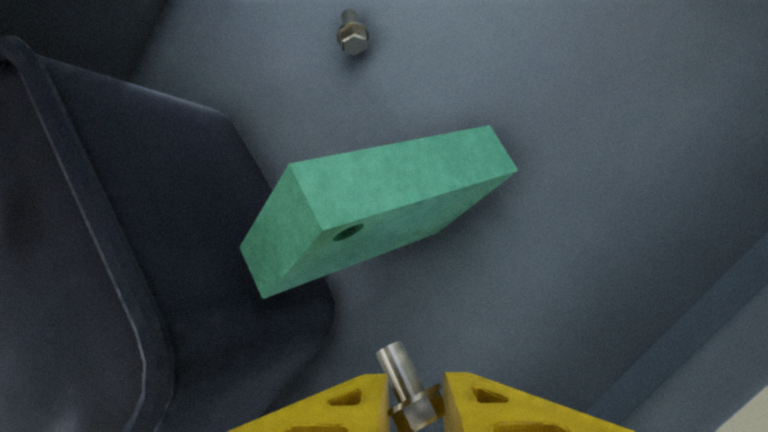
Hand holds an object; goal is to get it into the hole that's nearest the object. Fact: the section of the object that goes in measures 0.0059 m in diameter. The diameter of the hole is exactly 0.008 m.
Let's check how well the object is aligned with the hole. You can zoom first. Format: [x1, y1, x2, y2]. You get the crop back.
[250, 152, 530, 432]
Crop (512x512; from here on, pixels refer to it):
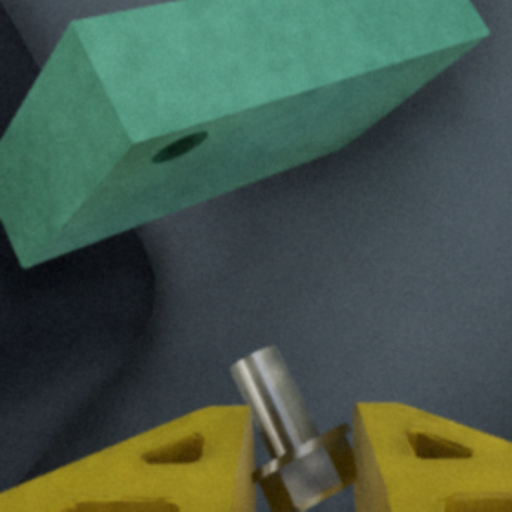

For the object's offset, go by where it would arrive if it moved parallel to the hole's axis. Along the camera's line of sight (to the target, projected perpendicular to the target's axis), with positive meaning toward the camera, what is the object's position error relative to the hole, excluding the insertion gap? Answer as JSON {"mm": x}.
{"mm": 3.1}

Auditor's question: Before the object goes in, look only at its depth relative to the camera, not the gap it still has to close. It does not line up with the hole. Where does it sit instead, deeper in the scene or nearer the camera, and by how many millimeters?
Nearer the camera, 3.1 mm

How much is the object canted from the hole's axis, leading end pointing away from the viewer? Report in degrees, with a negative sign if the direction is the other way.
7.7

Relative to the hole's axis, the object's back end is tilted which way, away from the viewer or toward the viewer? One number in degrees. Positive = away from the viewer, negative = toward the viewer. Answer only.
-7.7

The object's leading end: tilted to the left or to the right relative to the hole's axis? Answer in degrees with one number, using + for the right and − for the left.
0.8
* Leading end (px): [253, 357]
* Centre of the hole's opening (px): [180, 147]
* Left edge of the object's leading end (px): [229, 369]
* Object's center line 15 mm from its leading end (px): [314, 484]
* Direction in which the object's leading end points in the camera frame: [-0.44, -0.82, 0.36]
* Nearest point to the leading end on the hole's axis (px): [279, 342]
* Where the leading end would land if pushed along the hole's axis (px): [151, 155]
